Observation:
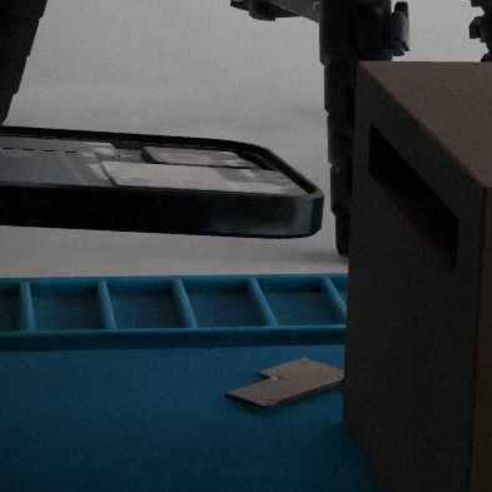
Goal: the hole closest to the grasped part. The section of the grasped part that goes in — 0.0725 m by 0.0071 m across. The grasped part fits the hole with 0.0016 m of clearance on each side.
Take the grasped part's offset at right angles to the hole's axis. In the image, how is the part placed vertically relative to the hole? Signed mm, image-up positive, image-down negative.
+1.3 mm
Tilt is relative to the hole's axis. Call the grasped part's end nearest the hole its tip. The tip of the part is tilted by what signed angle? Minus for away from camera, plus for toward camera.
-3°
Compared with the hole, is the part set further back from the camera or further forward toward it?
Further forward
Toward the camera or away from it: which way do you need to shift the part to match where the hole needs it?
Away
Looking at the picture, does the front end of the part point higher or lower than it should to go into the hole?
lower
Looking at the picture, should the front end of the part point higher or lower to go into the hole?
higher
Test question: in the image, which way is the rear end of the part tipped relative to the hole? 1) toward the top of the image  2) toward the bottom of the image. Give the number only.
1
